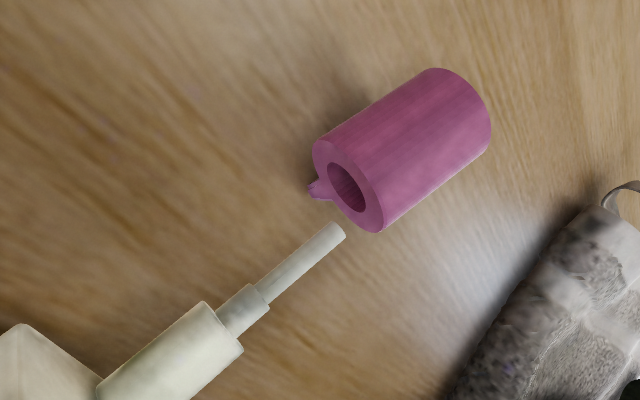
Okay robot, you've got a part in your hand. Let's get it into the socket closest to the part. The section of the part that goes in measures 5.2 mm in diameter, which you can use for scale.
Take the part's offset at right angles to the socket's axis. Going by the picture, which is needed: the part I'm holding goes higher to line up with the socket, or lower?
higher

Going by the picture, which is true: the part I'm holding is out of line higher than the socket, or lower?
lower

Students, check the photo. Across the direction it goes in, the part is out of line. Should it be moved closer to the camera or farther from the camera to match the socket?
Farther

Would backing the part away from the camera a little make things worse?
No

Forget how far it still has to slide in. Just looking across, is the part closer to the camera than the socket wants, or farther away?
closer

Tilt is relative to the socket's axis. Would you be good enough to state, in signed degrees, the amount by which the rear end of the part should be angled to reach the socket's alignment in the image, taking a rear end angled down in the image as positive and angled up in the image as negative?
-3.3°

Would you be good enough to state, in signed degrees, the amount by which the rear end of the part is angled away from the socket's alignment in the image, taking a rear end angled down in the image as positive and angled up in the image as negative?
+3.3°

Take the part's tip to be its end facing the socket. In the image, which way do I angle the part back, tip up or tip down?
Tip down
